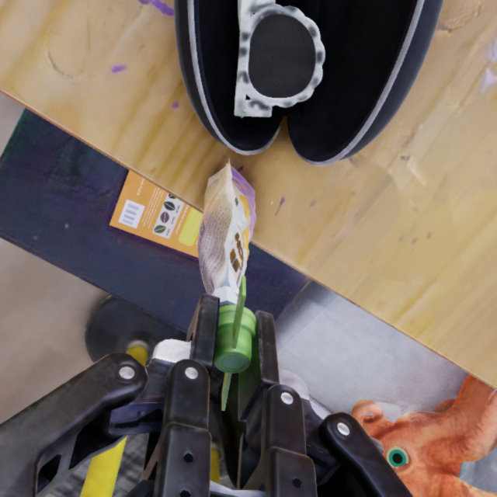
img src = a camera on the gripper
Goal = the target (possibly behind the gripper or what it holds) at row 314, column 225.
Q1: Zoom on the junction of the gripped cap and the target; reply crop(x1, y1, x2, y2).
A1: crop(180, 290, 280, 390)
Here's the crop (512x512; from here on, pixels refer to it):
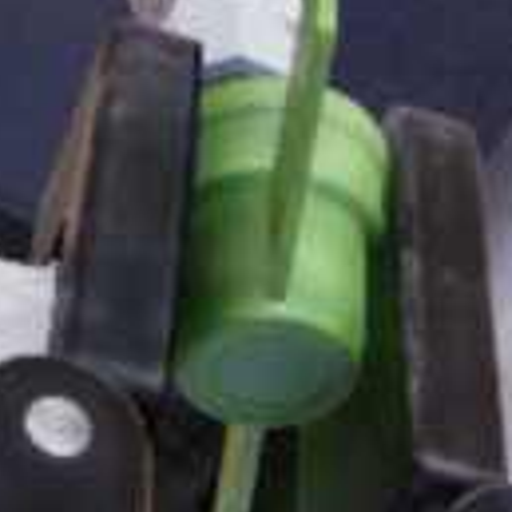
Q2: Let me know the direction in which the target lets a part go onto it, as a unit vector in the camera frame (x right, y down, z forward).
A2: [-0.07, -0.40, 0.91]
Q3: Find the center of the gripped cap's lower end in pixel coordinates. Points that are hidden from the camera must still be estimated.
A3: (266, 156)
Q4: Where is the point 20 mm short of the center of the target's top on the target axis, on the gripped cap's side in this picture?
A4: (240, 275)
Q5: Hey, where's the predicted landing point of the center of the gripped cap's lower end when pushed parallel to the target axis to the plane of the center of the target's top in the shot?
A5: (262, 104)
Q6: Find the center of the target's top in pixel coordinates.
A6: (231, 124)
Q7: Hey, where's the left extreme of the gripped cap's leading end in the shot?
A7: (145, 161)
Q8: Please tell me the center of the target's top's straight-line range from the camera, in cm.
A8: 18.5 cm
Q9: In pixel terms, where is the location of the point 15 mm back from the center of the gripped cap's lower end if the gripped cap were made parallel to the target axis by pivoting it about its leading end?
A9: (275, 274)
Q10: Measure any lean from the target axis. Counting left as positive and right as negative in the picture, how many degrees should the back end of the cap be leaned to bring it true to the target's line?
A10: -3°
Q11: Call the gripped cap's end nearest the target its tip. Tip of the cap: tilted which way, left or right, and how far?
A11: 3° to the right
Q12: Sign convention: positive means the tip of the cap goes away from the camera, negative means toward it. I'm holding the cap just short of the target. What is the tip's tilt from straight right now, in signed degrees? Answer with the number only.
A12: -16
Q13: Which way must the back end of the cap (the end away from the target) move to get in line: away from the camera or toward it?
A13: Toward it
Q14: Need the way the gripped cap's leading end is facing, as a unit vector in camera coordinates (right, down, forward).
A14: [-0.04, -0.64, 0.77]
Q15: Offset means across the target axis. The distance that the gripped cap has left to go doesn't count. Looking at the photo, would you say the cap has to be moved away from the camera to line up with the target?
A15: Yes
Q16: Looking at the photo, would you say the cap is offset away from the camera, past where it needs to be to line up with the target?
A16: No
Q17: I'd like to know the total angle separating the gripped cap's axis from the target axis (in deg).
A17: 16
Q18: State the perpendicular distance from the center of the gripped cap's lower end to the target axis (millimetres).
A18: 3.0
